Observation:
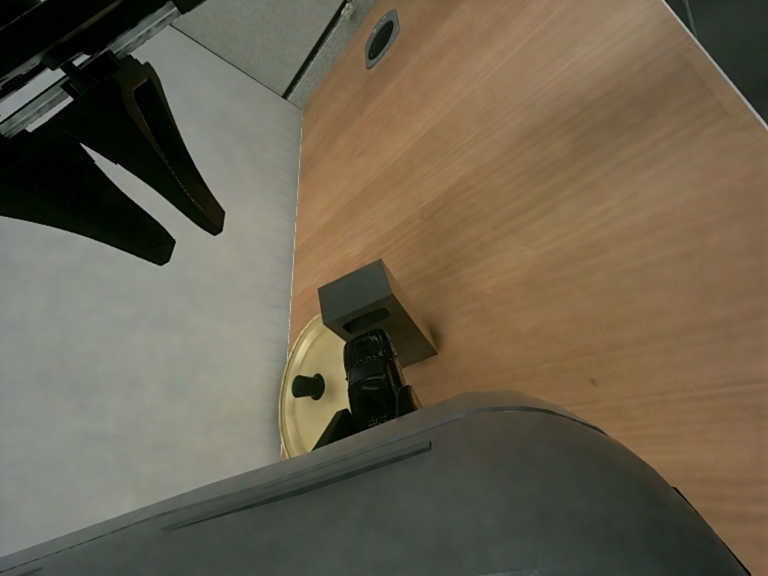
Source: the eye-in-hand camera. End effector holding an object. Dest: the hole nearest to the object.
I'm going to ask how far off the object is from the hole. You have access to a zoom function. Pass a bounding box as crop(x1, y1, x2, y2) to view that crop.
crop(250, 230, 460, 440)
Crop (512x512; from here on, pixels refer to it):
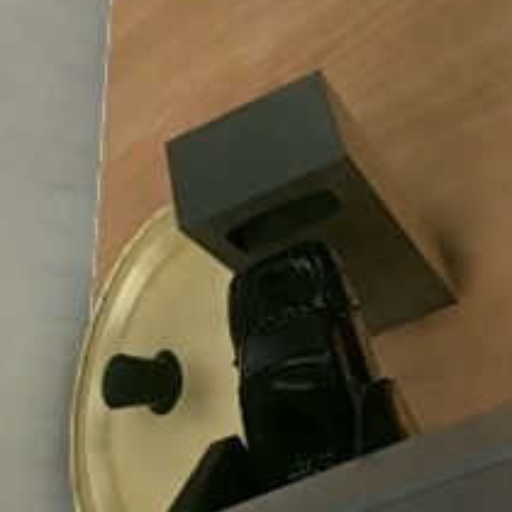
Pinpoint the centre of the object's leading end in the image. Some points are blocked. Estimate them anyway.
(277, 255)
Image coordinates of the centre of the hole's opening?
(283, 220)
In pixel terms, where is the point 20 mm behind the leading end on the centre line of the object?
(297, 333)
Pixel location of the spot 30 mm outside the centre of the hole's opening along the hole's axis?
(311, 334)
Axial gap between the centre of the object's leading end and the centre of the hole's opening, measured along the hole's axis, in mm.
8.9 mm
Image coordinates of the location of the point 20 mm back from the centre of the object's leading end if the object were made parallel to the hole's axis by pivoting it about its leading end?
(295, 333)
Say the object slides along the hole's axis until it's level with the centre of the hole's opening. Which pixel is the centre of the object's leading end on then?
(269, 223)
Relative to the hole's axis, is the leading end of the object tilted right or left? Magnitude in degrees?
1° left
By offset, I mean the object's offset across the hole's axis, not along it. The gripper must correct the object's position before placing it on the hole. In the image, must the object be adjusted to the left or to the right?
To the right
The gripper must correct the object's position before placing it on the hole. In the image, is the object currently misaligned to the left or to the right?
To the left
